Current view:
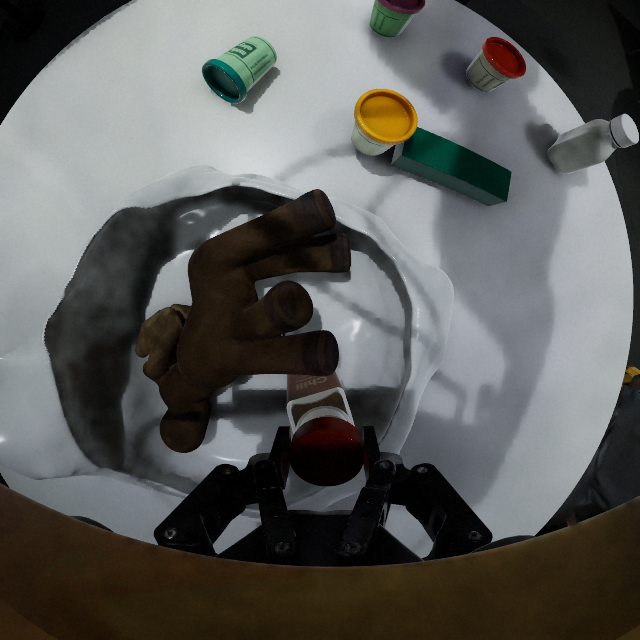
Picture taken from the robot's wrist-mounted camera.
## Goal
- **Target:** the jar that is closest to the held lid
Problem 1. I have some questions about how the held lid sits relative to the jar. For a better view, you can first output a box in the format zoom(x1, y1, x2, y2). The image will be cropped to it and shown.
zoom(260, 390, 380, 510)
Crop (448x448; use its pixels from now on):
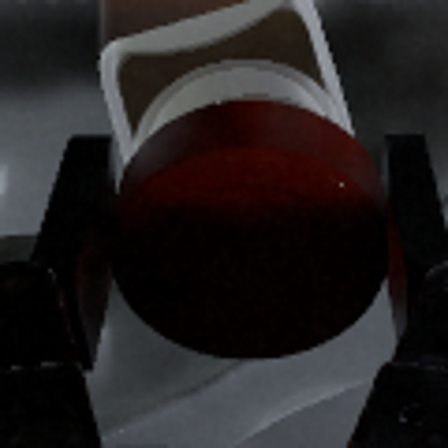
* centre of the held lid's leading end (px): (251, 209)
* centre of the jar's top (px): (249, 192)
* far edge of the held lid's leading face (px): (273, 308)
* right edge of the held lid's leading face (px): (384, 191)
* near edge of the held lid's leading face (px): (226, 98)
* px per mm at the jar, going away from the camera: 4.9
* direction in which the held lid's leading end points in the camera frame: [0.05, -0.24, 0.97]
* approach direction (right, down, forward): [-0.09, -0.16, 0.98]
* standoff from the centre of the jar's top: 6 mm
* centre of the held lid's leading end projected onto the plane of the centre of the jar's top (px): (247, 192)
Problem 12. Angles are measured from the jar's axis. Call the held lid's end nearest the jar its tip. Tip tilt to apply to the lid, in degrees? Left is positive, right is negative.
+8°
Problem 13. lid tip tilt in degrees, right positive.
8
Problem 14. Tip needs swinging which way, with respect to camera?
Away from the camera.
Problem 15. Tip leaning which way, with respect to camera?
Toward the camera.
